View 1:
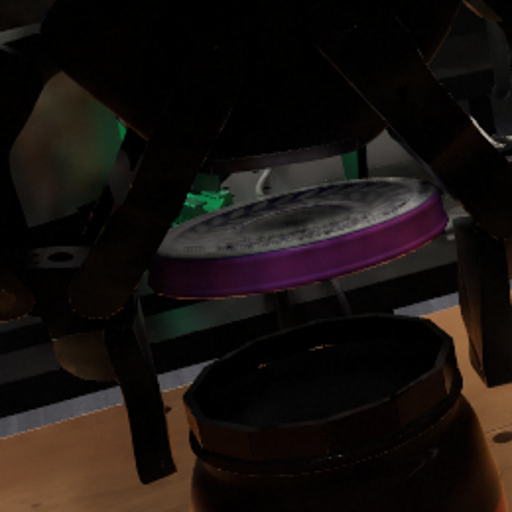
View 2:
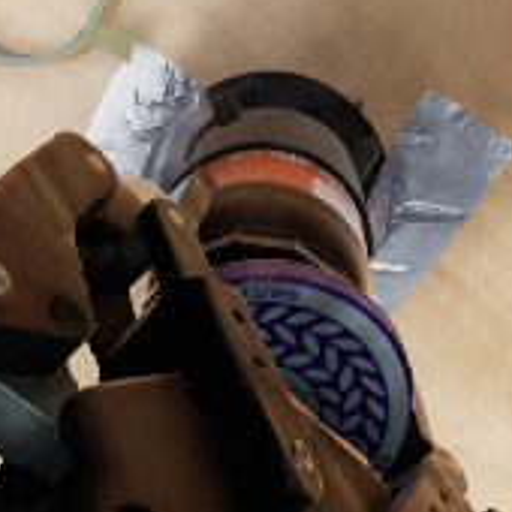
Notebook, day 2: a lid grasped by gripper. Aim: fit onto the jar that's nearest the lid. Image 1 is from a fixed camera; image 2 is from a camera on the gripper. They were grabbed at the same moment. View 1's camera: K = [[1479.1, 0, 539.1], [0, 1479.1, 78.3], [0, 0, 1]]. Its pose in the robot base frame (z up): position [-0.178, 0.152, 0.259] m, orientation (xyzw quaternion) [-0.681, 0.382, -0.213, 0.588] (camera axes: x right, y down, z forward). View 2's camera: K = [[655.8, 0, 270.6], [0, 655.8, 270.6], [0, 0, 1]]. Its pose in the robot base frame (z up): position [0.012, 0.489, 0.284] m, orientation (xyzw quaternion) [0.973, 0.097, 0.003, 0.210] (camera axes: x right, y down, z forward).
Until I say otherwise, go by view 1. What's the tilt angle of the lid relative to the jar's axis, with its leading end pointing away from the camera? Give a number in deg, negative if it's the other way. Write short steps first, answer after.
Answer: If it were straight, the lid would be seen about 73° from end-on
It's seen about 77° from end-on
Its rear end leans 77 - 73 = 4° further from the camera, so its leading end points nearer to the camera
So: -4
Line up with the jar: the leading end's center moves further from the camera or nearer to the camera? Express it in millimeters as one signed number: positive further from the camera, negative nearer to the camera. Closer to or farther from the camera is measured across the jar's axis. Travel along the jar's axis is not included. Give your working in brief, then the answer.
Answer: View 1: leading end at (300, 250), jar at (319, 366)
View 2: leading end at (264, 396), jar at (250, 347)
Let g be the gap along the axis, d the offset away from view 1's camera, and s the offset to the right in view 1
s ≈ 1.2 mm
In view 1 it looks 25.9 mm out along the axis: 0.93 g + 0.37 d = 25.9
In view 2 it looks 10.6 mm out along the axis: 0.52 g - 0.63 d + 0.58 s = 10.6
Solving: g = 25.7 mm, d = 5.5 mm
So: -5.5
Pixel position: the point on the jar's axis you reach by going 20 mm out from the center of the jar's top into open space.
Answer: (302, 282)
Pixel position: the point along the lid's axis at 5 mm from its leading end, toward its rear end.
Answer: (296, 228)
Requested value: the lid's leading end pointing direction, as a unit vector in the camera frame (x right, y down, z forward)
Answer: [0.17, 0.98, 0.14]
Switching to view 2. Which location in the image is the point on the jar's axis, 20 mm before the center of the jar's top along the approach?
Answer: (245, 390)
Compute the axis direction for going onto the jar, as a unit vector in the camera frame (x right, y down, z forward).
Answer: [0.03, -0.41, 0.91]
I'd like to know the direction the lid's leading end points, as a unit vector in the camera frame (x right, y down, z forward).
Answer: [-0.03, -0.36, 0.93]
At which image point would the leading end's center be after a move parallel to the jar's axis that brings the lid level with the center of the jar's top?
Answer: (268, 339)
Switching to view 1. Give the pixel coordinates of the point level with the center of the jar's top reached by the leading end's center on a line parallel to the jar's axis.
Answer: (322, 356)
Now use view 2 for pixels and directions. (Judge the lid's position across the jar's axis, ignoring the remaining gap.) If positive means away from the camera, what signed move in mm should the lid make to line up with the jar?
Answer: +3.0 mm
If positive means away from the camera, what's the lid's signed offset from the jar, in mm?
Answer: -3.0 mm
